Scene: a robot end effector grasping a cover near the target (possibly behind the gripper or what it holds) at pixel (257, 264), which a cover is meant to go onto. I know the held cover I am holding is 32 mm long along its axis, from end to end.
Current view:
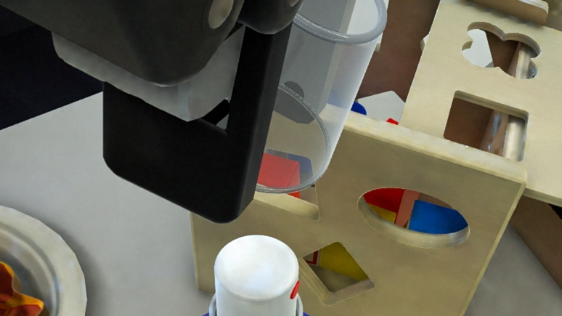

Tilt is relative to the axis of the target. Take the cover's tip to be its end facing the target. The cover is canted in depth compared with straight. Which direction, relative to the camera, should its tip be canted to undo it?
Toward the camera
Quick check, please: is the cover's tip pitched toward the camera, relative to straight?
No
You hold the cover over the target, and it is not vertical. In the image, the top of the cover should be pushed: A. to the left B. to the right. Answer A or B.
A
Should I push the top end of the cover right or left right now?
Left
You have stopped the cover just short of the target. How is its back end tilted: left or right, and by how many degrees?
Right, 15.6°
